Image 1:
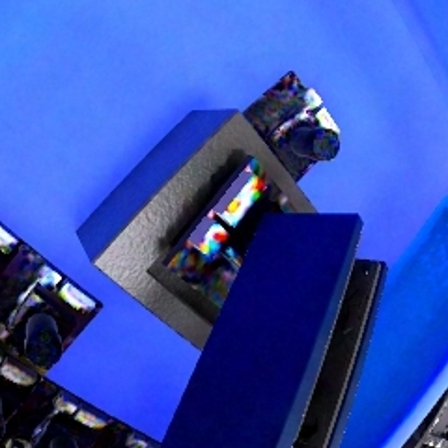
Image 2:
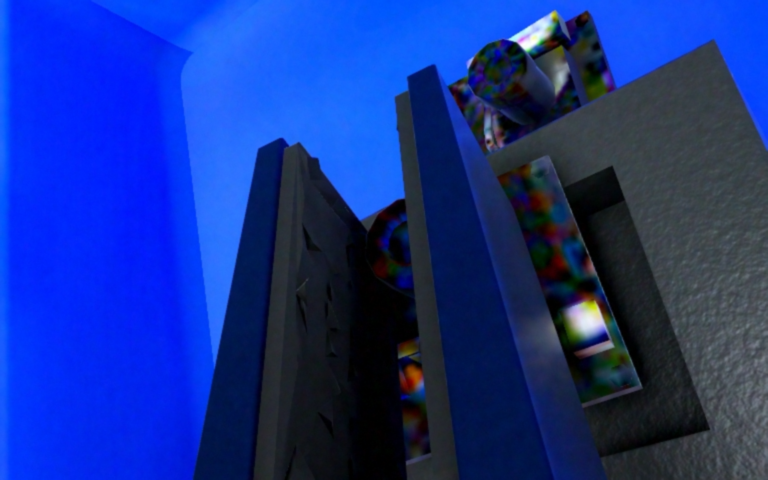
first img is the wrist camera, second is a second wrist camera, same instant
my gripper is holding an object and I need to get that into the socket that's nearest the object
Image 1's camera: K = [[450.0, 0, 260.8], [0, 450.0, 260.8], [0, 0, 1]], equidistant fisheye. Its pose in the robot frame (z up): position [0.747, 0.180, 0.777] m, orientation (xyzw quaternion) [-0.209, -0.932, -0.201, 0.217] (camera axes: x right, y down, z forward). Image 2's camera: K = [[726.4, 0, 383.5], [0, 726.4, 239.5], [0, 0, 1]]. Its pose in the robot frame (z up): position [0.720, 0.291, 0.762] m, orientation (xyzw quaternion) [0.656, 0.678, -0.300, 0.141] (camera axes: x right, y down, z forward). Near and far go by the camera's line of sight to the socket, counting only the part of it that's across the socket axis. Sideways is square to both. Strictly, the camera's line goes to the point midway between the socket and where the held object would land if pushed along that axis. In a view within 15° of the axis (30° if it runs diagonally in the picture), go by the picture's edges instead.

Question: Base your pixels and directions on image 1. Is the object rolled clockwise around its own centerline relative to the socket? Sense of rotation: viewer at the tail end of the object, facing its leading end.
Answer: No

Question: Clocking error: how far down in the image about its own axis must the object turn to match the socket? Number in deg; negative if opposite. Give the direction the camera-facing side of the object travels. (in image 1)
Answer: -3

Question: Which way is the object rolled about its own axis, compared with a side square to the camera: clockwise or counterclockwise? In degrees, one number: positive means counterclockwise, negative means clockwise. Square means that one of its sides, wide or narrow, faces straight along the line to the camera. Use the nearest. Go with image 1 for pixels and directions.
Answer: -11

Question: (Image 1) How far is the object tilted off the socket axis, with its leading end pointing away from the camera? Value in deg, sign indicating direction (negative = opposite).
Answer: -12

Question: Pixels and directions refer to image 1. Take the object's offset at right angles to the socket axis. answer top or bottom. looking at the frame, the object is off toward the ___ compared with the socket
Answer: top

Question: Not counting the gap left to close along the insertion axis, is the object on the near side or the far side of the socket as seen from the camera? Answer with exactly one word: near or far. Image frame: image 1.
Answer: near

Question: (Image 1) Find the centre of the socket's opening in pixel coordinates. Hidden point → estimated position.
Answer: [234, 261]

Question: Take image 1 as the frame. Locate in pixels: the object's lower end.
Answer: [242, 244]

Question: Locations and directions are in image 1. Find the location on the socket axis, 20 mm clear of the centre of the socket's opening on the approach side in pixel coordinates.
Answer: [266, 282]

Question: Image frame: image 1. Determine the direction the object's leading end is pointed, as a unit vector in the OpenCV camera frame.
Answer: [-0.63, -0.36, 0.69]

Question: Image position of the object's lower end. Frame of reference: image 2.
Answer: [476, 311]

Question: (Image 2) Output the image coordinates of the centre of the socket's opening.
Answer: [529, 333]

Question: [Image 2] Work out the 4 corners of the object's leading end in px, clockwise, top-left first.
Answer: [347, 250], [552, 162], [642, 388], [396, 468]

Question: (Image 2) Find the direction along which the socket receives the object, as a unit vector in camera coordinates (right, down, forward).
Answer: [0.58, 0.22, 0.78]

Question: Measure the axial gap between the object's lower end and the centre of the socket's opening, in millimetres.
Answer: 5.4

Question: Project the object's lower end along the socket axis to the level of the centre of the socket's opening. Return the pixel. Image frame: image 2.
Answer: [492, 315]

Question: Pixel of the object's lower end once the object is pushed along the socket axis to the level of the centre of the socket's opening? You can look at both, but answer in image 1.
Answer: [234, 239]
